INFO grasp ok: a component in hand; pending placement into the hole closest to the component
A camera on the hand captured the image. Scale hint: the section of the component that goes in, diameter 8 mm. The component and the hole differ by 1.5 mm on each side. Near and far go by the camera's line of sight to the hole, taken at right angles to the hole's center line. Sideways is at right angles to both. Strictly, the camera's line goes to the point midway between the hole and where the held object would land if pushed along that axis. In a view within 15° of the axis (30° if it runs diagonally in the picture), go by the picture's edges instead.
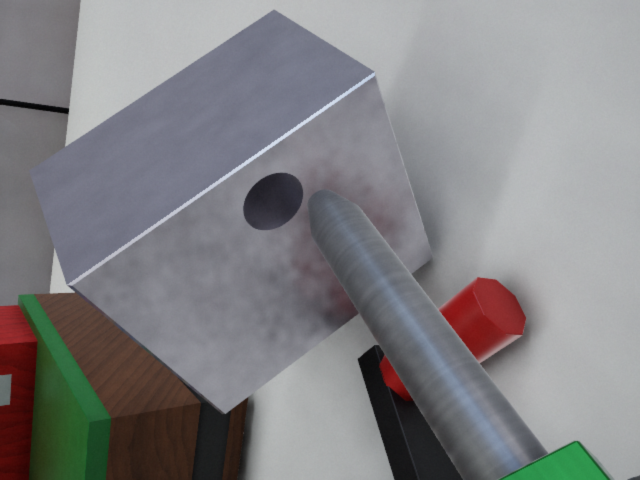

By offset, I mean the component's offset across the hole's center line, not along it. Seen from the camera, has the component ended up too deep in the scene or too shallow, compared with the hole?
Too shallow
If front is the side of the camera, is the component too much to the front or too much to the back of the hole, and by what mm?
Too much to the front, 3.1 mm.
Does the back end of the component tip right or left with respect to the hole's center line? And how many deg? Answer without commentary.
7.0° left
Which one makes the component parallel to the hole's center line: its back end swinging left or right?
Right
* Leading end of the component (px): x=320, y=201
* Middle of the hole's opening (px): x=273, y=202
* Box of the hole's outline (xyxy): [243, 172, 303, 230]
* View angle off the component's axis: 43.3°
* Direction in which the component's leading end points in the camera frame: [-0.39, -0.61, 0.69]
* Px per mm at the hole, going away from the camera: 4.6
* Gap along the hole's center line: 10.3 mm
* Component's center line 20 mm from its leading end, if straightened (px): x=401, y=281
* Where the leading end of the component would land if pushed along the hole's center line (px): x=288, y=168
